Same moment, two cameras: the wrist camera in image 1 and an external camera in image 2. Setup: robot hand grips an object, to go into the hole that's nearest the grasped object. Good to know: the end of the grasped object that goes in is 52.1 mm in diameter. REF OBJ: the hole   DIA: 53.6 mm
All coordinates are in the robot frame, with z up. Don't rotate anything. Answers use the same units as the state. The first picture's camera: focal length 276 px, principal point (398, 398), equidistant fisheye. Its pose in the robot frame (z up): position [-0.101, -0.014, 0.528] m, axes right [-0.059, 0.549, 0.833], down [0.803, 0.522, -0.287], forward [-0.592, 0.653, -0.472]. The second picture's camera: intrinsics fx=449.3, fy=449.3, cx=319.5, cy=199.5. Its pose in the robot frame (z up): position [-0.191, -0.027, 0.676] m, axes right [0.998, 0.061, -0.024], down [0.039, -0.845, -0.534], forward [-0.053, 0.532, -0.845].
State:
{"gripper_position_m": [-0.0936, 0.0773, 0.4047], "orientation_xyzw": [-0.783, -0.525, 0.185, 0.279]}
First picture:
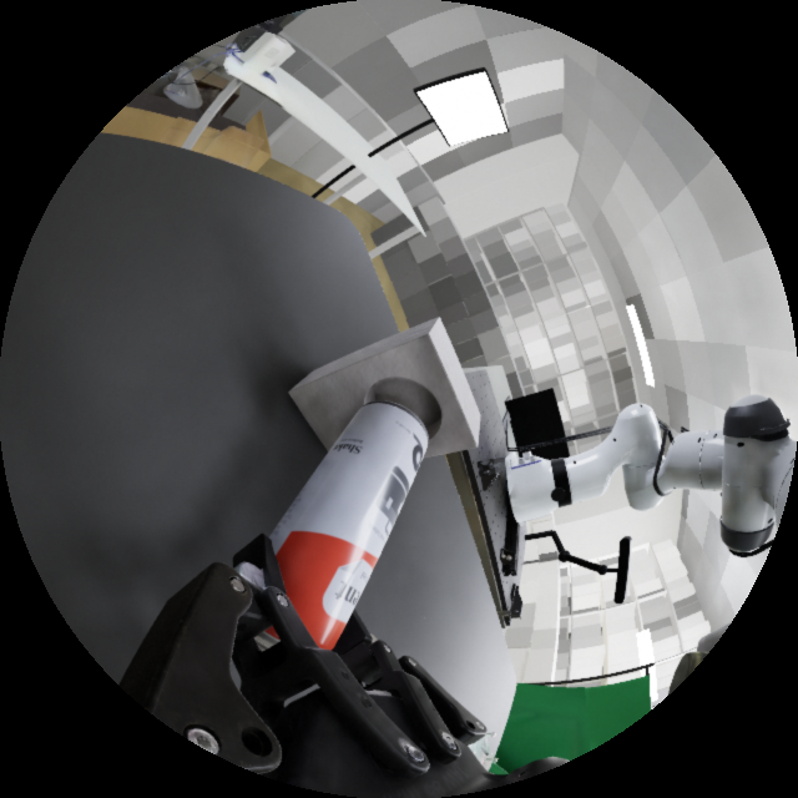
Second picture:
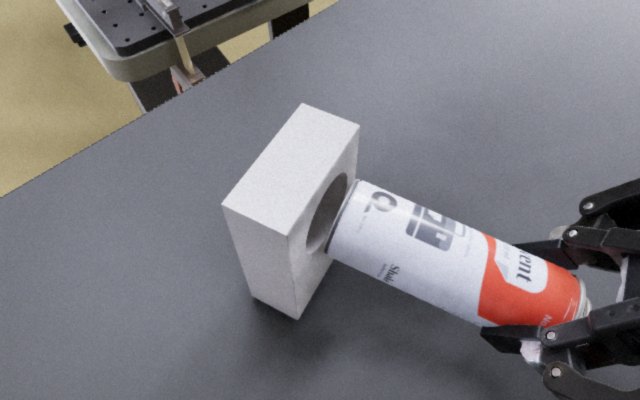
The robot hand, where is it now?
[-0.0936, 0.0773, 0.4047]
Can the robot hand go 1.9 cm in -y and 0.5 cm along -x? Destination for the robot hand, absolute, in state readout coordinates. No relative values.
[-0.0986, 0.0583, 0.4047]
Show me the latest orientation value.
[-0.783, -0.525, 0.185, 0.279]
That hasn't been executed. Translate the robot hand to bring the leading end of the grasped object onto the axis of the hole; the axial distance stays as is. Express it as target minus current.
[-0.0031, -0.0067, 0.0100]
